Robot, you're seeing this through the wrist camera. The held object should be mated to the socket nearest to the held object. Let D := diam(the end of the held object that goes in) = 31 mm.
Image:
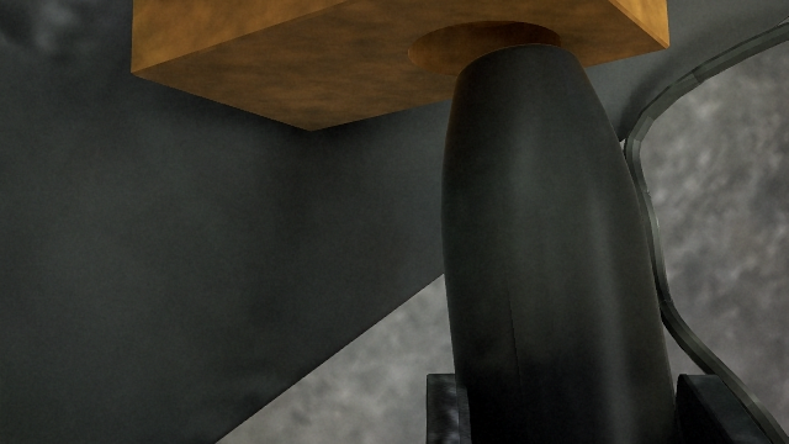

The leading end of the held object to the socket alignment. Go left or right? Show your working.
Leading end at (516, 68), socket at (485, 51)
Gap along the axis ≈ 4.3 mm
Pushed straight in, it lands at (515, 47)
Its miss has a component of 30.3 px right
Scale that way ≈ 4.91 px/mm
Offset = 30.3 / 4.91 = 6.2 mm
Answer: left
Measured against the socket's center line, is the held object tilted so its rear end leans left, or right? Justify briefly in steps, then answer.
Leading end at (516, 68)
50 mm back along its center line: (551, 310)
If it were straight, that would be at (527, 314)
The difference has a component of 23.6 px right
At about 5.28 px/mm, that's 23.6 / 5.28 = 4.5 mm
Its rear end leans asin(4.5 / 50) = 5° that way, so its leading end points left
Answer: right
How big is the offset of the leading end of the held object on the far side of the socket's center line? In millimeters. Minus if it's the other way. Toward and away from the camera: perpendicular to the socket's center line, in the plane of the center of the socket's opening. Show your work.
Leading end at (516, 68), socket at (485, 51)
Gap along the axis ≈ 4.3 mm
Pushed straight in, it lands at (515, 47)
Its miss has a component of 1.1 px toward the camera
Scale that way ≈ 1.74 px/mm
Offset = 1.1 / 1.74 = 0.6 mm
Answer: -0.6
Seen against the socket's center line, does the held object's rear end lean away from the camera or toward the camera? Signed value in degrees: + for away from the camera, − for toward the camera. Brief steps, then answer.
If it were straight, the held object would be seen about 71° from end-on
It's seen about 66° from end-on
Its rear end leans 71 - 66 = 5° toward the camera, so its leading end points away from the camera
Answer: -5
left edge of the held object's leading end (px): (455, 77)
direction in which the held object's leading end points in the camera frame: [-0.10, -0.96, 0.26]
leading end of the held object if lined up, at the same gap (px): (485, 71)
